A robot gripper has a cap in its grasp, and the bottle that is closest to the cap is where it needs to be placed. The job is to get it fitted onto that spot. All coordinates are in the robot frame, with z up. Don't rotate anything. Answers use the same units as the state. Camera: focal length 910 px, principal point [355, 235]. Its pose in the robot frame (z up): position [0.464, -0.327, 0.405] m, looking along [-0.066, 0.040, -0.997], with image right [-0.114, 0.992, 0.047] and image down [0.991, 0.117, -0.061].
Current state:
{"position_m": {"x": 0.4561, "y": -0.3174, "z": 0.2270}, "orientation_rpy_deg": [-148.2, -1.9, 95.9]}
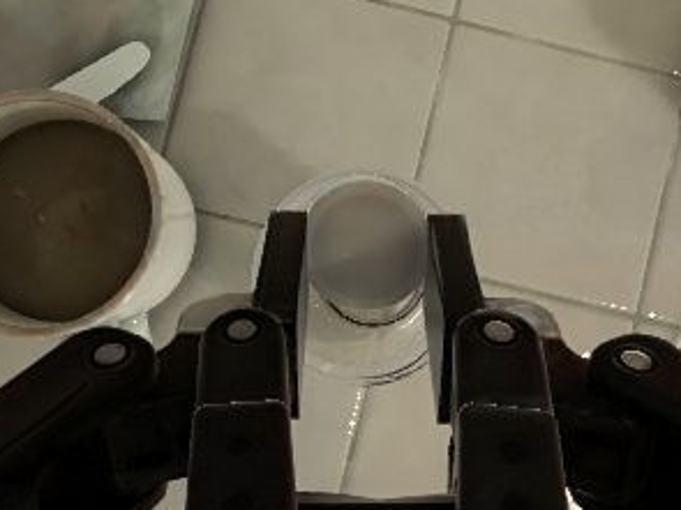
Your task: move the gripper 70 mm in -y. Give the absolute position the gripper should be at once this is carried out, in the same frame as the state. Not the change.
{"x": 0.4561, "y": -0.3874, "z": 0.2270}
